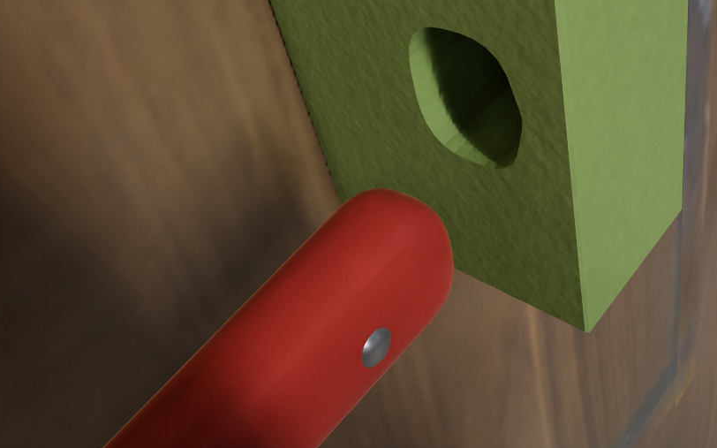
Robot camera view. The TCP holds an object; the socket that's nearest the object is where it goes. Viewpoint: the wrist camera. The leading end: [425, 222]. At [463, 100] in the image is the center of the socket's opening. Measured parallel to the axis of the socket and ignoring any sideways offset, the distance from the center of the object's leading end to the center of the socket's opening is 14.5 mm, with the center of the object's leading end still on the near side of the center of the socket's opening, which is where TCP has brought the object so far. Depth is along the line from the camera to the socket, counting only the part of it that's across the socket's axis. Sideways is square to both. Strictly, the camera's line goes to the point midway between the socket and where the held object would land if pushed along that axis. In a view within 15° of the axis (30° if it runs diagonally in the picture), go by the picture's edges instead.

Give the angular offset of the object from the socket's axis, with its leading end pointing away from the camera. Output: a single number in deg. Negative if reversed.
+1
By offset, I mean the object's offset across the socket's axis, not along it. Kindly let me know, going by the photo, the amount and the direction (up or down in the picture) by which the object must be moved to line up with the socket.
Up, 7.1 mm
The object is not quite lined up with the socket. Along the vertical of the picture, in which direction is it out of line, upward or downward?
Downward
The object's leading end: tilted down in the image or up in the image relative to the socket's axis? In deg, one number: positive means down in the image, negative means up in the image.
-1
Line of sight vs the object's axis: 62°
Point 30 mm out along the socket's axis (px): [286, 265]
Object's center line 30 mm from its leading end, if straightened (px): [227, 423]
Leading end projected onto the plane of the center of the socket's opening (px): [500, 146]
